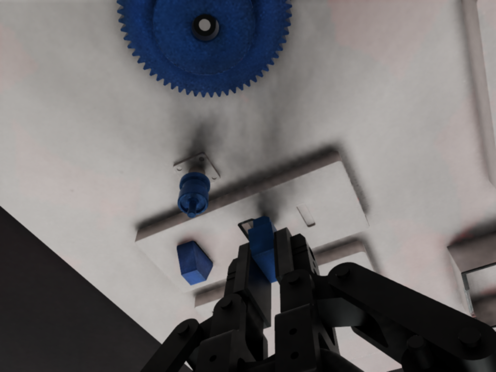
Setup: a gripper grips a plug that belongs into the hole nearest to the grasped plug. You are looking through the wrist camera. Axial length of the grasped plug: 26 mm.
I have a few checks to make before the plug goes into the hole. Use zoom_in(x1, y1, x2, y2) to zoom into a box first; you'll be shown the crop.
zoom_in(210, 170, 340, 300)
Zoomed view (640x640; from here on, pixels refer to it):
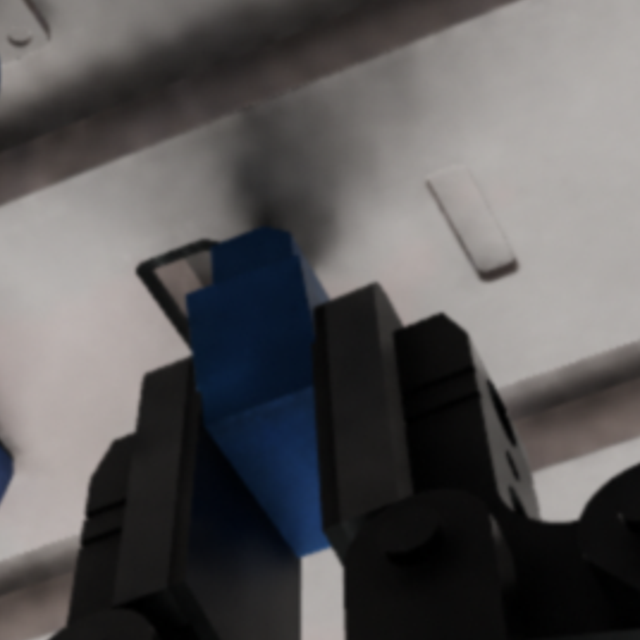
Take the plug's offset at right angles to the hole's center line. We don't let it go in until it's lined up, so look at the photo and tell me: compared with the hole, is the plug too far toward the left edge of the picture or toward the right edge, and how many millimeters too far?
Toward the right edge, 5.4 mm
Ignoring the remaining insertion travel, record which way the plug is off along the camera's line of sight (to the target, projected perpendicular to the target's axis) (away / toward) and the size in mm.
Toward, 7.8 mm
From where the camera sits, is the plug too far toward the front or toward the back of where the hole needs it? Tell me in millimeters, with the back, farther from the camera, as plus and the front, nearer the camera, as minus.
-7.8 mm
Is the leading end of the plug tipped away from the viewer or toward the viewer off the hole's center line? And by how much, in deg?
Away, 2°
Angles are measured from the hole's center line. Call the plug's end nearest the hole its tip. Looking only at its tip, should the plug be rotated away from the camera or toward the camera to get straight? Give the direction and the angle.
Toward the camera, 2°
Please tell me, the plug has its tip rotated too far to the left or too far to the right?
Too far to the left.
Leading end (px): (279, 287)
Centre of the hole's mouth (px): (229, 310)
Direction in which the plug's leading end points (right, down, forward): [-0.06, -0.59, 0.81]
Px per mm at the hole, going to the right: 9.3
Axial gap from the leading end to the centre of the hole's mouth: 5.0 mm
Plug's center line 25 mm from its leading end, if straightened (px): (298, 474)
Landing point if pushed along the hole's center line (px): (276, 253)
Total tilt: 3°
